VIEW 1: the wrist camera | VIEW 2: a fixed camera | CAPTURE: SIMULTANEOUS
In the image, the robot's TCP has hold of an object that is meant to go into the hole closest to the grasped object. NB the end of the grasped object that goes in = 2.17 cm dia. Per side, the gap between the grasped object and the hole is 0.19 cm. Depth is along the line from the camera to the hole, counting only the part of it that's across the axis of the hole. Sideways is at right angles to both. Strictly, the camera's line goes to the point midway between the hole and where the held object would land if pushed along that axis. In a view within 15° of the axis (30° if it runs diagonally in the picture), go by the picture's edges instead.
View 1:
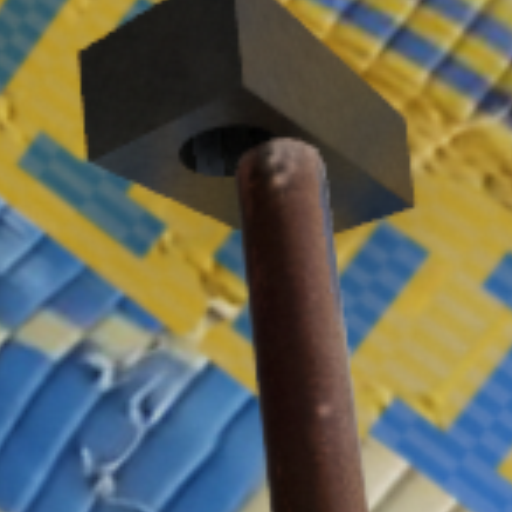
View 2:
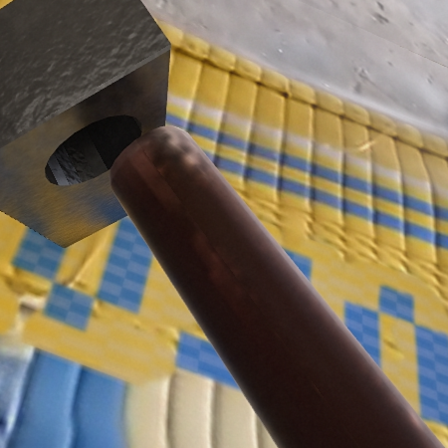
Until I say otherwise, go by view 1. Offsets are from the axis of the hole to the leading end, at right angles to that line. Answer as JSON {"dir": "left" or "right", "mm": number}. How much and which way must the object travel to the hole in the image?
{"dir": "left", "mm": 11}
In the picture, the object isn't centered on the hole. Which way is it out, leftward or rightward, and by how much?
Rightward, 11 mm
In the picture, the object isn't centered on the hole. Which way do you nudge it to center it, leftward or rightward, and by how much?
Leftward, 11 mm
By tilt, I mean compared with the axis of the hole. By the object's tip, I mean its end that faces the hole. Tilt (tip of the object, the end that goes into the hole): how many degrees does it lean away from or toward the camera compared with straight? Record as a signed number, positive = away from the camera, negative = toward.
6.0°
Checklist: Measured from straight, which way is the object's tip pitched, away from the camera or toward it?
The tip is pitched 6.0° away from the camera.
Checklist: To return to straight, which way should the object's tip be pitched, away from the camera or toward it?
The tip should be pitched 6.0° toward the camera.
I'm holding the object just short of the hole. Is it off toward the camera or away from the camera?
It's off toward the camera.
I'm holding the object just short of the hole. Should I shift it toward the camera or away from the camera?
I should shift it away from the camera.
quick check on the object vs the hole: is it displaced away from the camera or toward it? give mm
toward the camera, 2 mm
